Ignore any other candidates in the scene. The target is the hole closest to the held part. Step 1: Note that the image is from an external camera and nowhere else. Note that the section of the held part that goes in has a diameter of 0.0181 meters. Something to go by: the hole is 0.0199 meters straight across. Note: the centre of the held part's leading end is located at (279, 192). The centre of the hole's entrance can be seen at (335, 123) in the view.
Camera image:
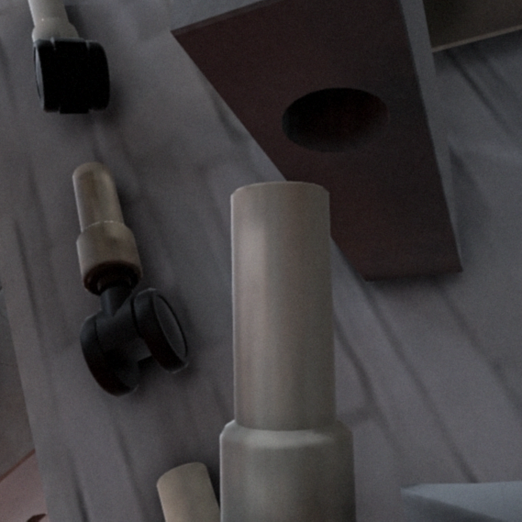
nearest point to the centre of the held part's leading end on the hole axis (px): (337, 212)
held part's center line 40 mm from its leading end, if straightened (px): (275, 457)
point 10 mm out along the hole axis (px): (336, 170)
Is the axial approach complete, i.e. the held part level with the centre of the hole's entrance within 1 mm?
no
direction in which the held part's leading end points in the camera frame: [-0.02, -0.99, 0.10]
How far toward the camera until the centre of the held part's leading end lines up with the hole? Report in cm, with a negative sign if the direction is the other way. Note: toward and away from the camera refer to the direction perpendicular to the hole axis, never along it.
-0.76
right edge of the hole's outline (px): (389, 121)
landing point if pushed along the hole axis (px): (281, 98)
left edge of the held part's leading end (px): (231, 194)
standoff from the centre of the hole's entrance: 1.84 cm
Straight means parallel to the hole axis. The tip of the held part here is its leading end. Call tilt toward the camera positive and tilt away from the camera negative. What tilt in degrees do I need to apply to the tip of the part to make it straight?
-15.0°
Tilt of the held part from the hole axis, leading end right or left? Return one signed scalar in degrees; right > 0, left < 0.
-1.4
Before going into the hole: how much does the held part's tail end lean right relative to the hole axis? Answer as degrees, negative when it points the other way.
1.4
